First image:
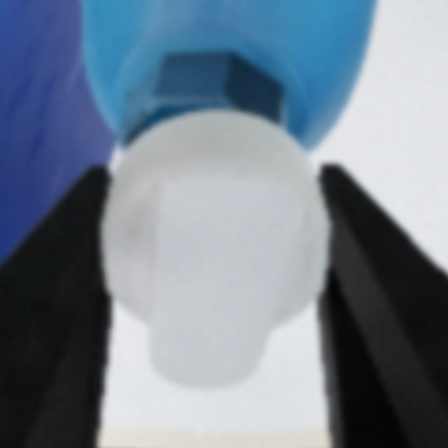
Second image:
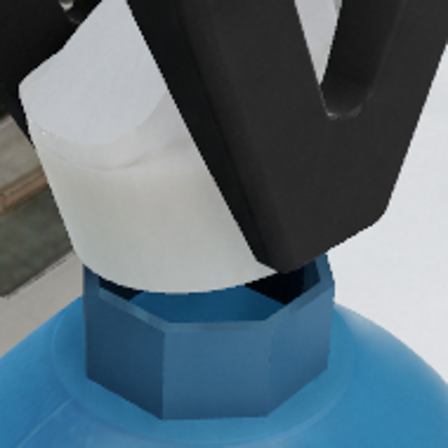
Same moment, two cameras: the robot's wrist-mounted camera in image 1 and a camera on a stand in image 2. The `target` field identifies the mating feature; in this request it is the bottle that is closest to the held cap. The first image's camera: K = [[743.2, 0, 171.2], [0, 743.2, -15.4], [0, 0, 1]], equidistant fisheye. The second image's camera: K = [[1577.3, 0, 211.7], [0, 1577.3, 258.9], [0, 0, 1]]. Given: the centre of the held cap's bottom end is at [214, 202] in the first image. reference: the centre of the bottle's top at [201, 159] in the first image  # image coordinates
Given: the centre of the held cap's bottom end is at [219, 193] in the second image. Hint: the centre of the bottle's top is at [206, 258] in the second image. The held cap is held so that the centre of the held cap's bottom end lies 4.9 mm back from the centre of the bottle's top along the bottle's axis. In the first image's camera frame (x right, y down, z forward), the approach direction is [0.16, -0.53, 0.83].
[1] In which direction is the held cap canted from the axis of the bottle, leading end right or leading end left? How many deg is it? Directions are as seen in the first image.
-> Left, 5°
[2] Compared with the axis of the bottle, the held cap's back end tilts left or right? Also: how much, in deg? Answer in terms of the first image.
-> Right, 5°
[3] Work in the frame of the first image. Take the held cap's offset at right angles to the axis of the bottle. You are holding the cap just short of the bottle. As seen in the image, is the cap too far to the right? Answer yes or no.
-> Yes
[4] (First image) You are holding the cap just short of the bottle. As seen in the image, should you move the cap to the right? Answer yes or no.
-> No
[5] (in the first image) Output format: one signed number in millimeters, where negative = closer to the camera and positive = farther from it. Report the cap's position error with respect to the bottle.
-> 3.6
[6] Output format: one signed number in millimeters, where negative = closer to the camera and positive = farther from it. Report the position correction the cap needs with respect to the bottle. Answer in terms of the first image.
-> -3.6
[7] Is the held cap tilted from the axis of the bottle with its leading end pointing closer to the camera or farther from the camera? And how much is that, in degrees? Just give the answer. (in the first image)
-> Farther, 15°
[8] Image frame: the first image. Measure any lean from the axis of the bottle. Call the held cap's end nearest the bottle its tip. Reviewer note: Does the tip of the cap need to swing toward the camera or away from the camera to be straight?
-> The tip needs to swing 15° toward the camera.
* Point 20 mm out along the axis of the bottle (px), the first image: [181, 264]
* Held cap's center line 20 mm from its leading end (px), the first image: [215, 289]
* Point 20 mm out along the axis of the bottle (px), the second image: [213, 81]
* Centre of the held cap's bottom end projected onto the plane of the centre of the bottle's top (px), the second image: [218, 233]
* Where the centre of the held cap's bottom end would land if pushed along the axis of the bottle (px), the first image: [218, 178]
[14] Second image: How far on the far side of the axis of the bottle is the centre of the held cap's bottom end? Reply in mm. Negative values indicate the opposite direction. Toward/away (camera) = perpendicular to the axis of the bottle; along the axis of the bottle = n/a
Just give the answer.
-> +4.6
